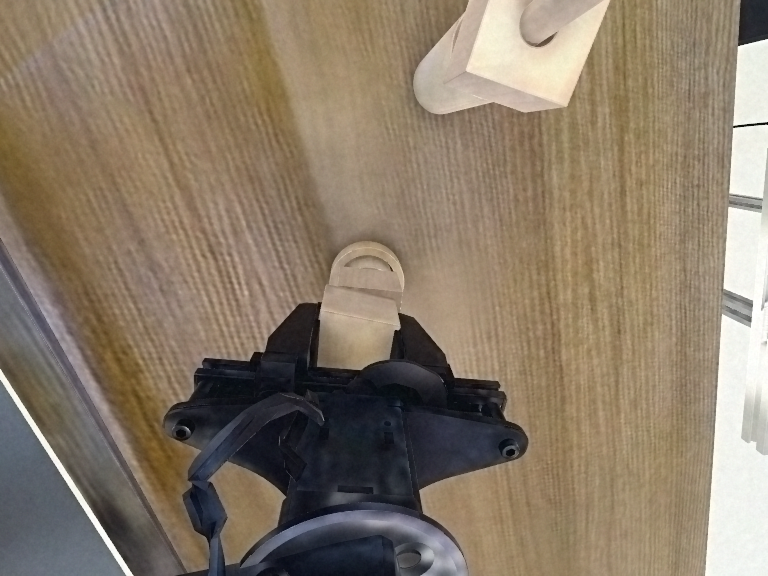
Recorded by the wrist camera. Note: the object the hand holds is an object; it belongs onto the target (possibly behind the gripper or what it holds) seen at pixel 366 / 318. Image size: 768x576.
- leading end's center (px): [353, 320]
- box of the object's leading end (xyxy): [313, 283, 395, 355]
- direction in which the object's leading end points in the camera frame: [-0.06, -0.33, 0.94]
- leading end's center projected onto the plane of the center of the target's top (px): [353, 318]
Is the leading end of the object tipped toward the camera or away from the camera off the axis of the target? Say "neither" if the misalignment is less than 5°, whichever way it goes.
neither
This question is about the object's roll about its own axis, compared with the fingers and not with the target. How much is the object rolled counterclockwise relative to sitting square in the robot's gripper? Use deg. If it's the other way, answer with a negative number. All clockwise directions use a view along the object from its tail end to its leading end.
-7
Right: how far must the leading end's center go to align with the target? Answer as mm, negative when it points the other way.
6.0
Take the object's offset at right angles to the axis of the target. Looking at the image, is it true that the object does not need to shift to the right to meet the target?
No
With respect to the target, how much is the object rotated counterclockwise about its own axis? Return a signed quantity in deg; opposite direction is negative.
-7
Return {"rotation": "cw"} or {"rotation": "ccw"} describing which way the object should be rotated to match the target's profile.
{"rotation": "ccw"}
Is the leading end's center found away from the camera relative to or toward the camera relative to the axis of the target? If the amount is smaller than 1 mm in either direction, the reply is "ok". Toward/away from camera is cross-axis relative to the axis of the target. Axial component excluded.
ok
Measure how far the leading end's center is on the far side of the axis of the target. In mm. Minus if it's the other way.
-0.3
